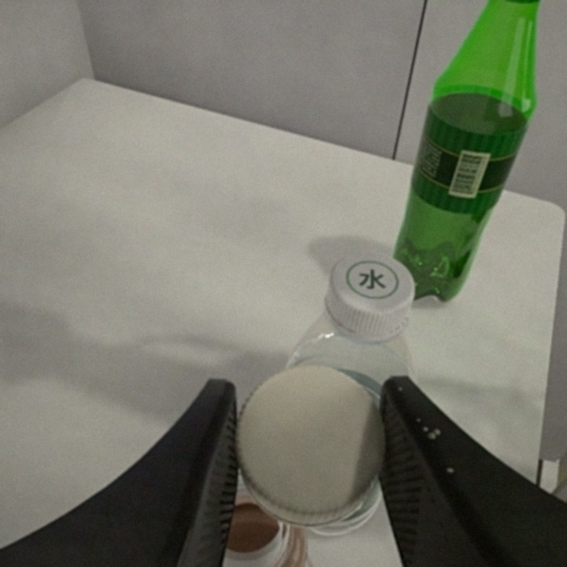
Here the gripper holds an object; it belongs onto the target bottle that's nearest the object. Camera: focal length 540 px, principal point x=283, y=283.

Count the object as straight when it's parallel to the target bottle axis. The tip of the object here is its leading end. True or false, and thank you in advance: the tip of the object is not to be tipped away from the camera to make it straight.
True
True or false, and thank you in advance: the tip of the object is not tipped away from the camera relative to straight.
False
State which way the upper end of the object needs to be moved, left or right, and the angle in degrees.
Right, 2 degrees
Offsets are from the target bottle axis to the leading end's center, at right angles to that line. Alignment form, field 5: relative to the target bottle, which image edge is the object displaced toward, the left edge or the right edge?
Right edge
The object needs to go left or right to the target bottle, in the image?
Left
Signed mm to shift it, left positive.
15.0 mm
